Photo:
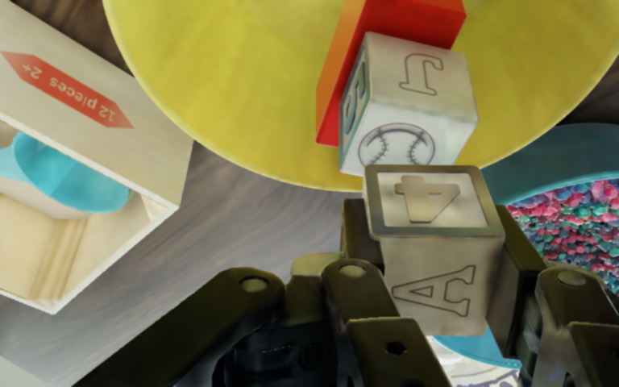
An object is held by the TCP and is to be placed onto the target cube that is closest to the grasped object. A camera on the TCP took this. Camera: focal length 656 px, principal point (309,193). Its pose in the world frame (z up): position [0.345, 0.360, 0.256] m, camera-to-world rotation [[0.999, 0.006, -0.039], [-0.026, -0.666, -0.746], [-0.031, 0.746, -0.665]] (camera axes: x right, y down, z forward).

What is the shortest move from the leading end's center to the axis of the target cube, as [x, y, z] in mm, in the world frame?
[-2.2, 7.5, 0.0]
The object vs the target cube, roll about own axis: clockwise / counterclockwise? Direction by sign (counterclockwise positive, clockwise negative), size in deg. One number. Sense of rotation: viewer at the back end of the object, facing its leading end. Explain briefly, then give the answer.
Across its leading end, its midline runs from (361,212) to (471,213)
Matched to the target cube, that would run from (363,201) to (467,224)
So it's rolled about 14° counterclockwise
Final answer: 14
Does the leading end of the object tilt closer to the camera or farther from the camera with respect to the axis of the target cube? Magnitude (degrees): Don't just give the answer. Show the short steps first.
If it were straight, the object would be seen about 50° from end-on
It's seen about 35° from end-on
Its back end leans 50 - 35 = 15° closer to the camera, so its leading end points farther from the camera
Final answer: Farther, 15°
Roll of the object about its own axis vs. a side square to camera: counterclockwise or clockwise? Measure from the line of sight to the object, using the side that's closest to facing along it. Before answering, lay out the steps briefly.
Across its leading end, its midline runs from (361,212) to (471,213)
Square to the camera, that would run from (362,225) to (471,200)
So it's rolled about 16° clockwise
Final answer: Clockwise
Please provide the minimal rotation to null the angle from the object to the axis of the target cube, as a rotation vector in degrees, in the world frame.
[16, -2, 0]
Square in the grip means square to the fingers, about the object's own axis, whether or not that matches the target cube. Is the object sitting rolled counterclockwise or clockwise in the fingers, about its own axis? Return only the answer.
Counterclockwise
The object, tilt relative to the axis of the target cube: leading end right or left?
Left
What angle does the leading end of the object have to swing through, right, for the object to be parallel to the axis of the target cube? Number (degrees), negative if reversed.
4
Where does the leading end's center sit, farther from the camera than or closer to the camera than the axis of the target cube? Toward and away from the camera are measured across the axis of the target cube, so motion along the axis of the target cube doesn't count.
Farther
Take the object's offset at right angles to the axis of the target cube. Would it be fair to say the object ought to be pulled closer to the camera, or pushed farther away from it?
pulled
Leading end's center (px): (416,213)
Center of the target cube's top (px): (406,149)
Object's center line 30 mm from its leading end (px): (433,286)
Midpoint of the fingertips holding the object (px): (418,237)
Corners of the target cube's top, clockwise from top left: (369,97), (480,121), (437,193), (337,174)
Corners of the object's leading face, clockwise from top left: (363,163), (478,163), (464,258), (358,258)
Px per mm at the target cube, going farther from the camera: 2.6
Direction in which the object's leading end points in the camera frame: [0.01, -0.53, 0.85]
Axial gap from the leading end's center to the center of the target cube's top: 16.6 mm
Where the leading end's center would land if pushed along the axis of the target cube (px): (411,168)
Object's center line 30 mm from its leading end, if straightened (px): (425,310)
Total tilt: 16°
